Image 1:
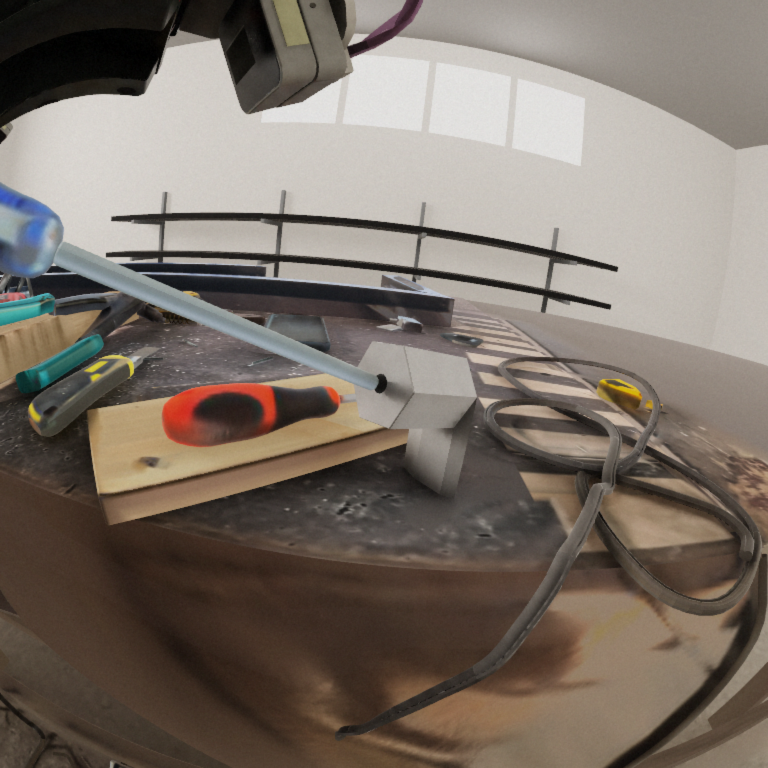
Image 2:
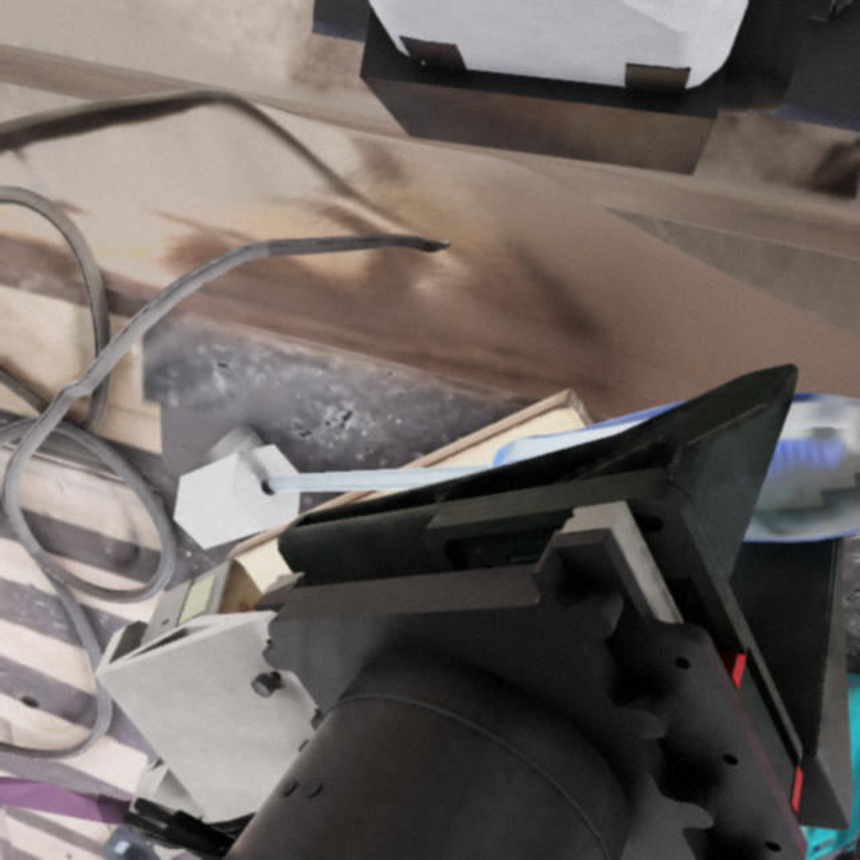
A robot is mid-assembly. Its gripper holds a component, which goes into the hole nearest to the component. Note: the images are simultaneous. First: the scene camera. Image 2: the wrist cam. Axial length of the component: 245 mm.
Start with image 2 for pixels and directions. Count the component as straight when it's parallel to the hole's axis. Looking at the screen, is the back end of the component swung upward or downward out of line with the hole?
downward
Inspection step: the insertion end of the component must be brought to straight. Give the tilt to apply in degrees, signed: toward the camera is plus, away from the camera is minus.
11°
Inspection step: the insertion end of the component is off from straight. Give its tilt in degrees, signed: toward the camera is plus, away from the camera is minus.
-11°
